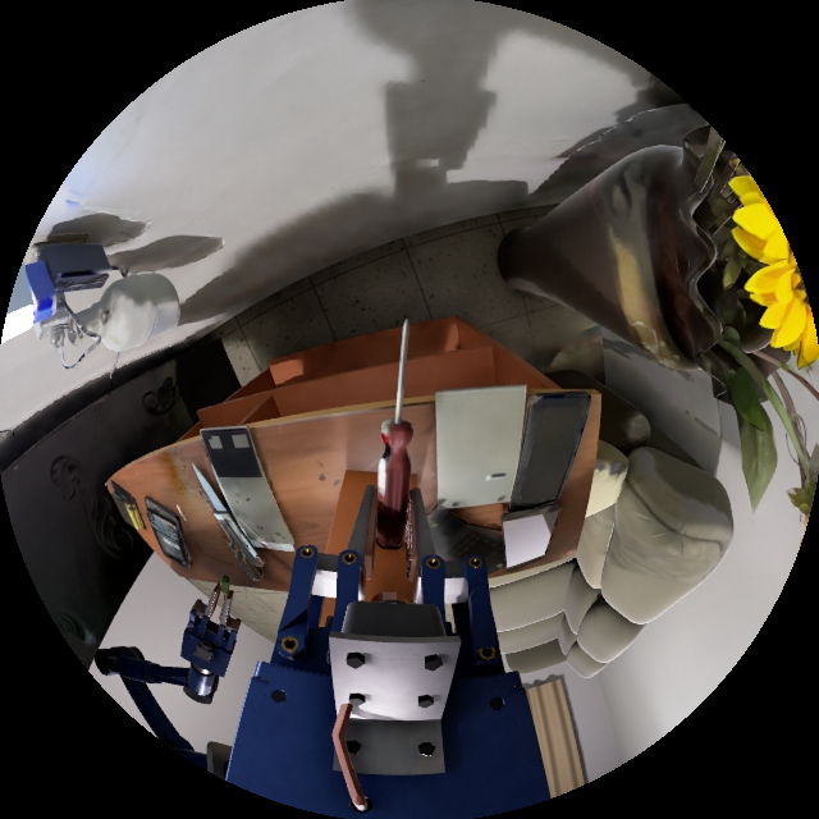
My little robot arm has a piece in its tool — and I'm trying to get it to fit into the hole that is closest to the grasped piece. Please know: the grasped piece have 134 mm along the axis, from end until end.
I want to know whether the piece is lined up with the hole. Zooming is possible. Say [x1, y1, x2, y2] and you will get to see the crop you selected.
[300, 440, 460, 600]
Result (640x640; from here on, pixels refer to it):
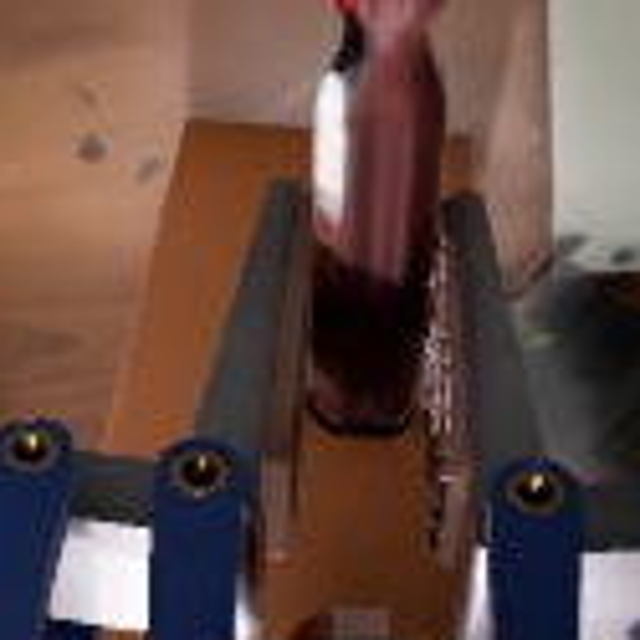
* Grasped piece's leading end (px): (365, 389)
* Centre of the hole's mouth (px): (367, 387)
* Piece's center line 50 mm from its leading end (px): (381, 143)
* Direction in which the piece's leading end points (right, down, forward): [-0.08, 0.93, 0.35]
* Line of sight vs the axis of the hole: 39°
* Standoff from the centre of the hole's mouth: 0.5 cm
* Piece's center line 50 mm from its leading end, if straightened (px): (376, 160)
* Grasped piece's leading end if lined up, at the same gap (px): (368, 370)
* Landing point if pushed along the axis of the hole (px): (364, 405)

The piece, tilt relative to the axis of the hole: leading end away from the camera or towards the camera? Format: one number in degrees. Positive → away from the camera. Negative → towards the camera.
-5

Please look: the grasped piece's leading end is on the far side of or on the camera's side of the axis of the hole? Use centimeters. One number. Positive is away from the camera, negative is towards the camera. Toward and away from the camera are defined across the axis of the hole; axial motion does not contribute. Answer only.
-0.4
